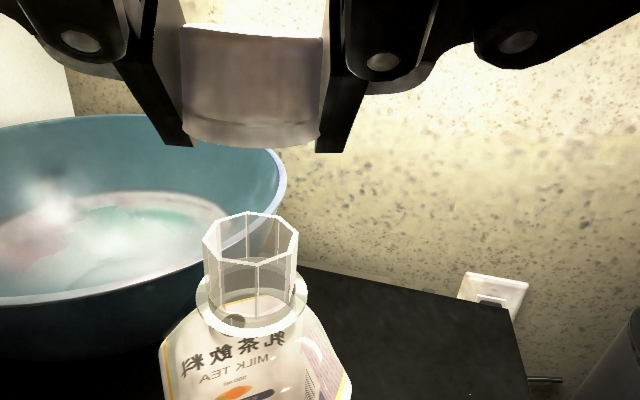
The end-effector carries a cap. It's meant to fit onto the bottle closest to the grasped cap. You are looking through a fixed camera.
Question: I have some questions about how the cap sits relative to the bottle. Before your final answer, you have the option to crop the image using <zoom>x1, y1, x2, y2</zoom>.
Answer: <zoom>40, 0, 410, 370</zoom>
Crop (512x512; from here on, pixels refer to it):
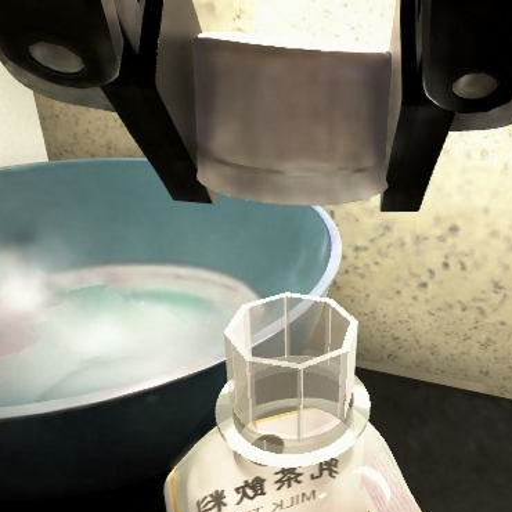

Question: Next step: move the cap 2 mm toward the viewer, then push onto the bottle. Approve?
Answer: Not yet. That move goes the wrong way. Swing the cap's back end 7° toward the viewer, pivoting on its leading end. Move the cap 2 mm away from the viewer. Then slide it straight on.
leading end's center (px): (295, 180)
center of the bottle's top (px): (292, 326)
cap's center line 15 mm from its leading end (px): (296, 87)
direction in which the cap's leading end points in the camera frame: [-0.08, 0.92, 0.39]
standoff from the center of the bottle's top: 32 mm
